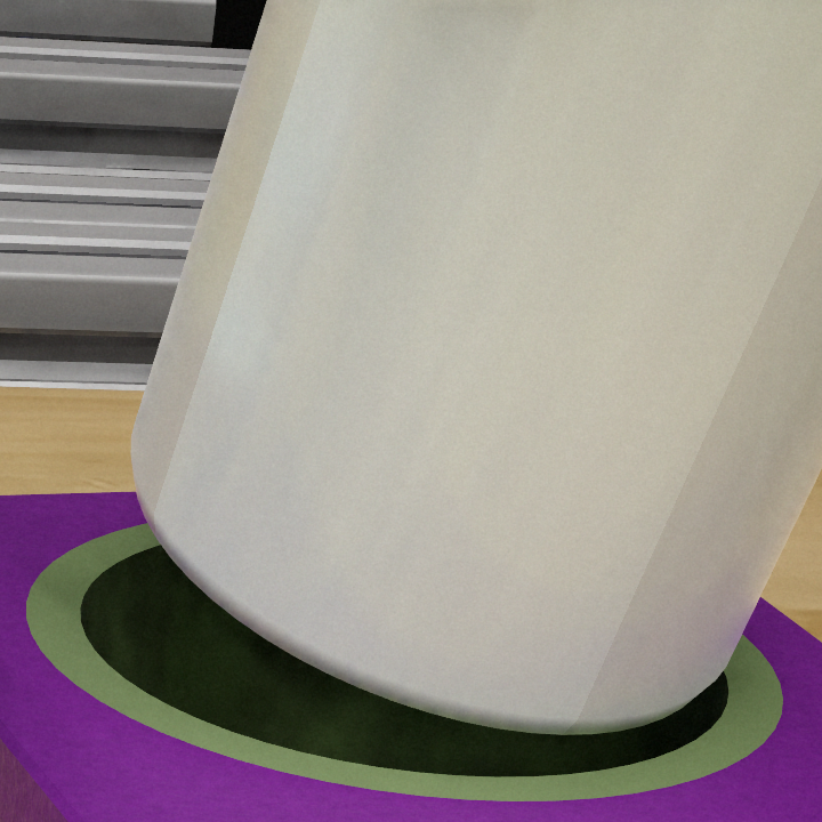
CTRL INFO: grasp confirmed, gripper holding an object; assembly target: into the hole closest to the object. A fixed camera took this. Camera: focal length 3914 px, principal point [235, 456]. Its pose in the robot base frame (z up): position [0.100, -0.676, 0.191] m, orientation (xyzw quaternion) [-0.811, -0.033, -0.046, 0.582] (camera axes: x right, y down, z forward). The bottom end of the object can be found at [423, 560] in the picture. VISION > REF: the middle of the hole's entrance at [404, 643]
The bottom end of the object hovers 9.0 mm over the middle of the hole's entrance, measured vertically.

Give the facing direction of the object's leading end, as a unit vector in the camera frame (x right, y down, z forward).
[-0.30, 0.84, 0.46]

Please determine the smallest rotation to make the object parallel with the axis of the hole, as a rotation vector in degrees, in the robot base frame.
[-10, -11, 0]

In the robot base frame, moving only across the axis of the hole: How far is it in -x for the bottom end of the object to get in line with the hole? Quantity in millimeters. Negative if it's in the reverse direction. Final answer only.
0.8

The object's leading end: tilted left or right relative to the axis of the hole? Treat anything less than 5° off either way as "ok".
left

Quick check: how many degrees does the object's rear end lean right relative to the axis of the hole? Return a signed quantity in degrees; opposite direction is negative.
12

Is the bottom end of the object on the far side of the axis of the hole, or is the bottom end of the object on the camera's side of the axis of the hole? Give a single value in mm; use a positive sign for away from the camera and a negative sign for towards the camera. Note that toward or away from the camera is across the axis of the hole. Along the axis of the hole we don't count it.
0.5

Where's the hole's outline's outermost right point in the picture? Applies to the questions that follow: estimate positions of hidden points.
[728, 688]

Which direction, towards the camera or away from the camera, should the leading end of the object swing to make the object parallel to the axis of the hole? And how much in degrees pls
9° towards

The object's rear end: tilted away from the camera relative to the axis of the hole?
no

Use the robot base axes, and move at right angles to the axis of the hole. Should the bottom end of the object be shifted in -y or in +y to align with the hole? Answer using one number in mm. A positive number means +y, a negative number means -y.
-0.5

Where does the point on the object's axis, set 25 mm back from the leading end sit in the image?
[505, 353]

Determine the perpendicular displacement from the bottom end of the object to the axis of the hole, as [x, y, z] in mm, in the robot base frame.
[-0.8, -0.5, 0.0]

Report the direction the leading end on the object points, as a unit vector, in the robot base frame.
[-0.19, 0.17, -0.97]

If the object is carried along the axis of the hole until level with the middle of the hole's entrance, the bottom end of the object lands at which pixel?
[412, 642]

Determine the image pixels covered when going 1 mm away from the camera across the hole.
3.5

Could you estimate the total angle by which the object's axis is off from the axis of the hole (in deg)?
15

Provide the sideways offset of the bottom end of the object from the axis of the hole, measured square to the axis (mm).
0.9
